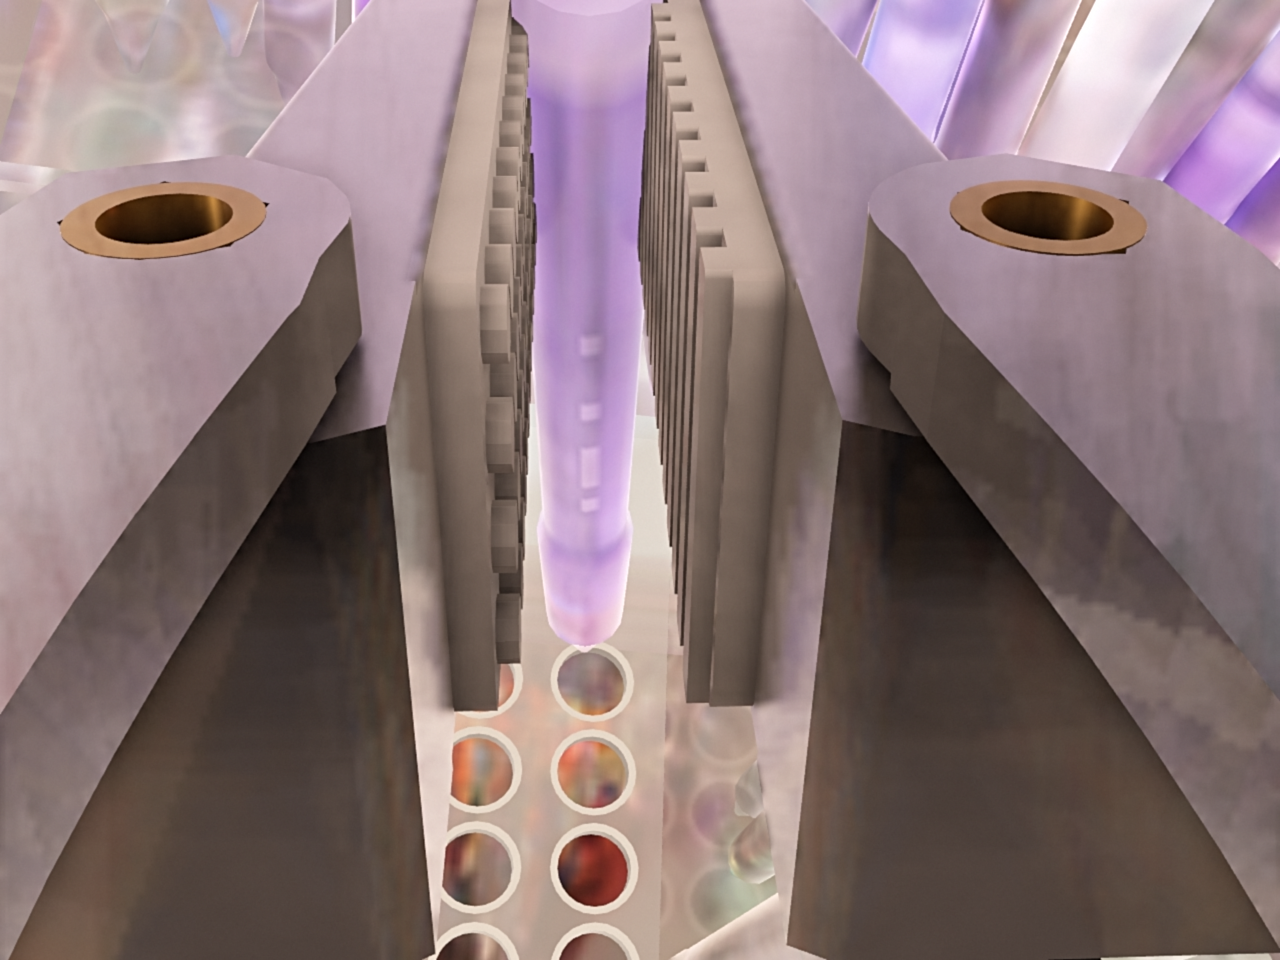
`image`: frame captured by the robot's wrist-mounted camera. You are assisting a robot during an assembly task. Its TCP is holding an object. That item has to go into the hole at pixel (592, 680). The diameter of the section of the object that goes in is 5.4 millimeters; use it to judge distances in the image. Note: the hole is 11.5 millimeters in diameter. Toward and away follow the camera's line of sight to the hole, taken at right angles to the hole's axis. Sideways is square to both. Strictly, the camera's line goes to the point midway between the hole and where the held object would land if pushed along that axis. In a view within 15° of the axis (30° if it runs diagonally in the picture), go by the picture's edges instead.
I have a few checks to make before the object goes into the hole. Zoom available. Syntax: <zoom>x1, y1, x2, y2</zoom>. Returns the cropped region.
<zoom>450, 500, 720, 770</zoom>
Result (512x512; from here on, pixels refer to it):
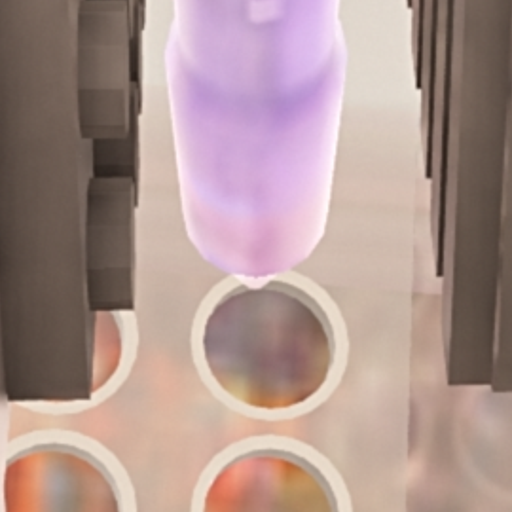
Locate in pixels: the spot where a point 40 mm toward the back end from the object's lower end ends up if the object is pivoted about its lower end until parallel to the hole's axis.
(349, 83)
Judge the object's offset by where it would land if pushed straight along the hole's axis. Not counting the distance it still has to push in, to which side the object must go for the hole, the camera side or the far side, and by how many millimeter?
To the far side, 4.9 mm.
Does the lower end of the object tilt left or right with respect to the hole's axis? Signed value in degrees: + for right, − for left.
8
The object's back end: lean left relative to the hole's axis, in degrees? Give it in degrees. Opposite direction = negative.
8
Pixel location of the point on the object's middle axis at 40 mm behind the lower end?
(255, 78)
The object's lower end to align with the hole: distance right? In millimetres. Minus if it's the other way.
3.4
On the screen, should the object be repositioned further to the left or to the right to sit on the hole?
It should be repositioned further to the right.
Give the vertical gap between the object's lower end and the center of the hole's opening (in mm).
25.2 mm
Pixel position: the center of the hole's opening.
(270, 342)
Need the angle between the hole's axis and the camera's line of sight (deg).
19 degrees
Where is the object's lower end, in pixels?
(255, 280)
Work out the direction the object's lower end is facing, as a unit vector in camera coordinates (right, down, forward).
[-0.04, 0.43, 0.90]
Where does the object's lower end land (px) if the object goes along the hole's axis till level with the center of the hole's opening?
(210, 373)
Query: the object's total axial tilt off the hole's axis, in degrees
9 degrees
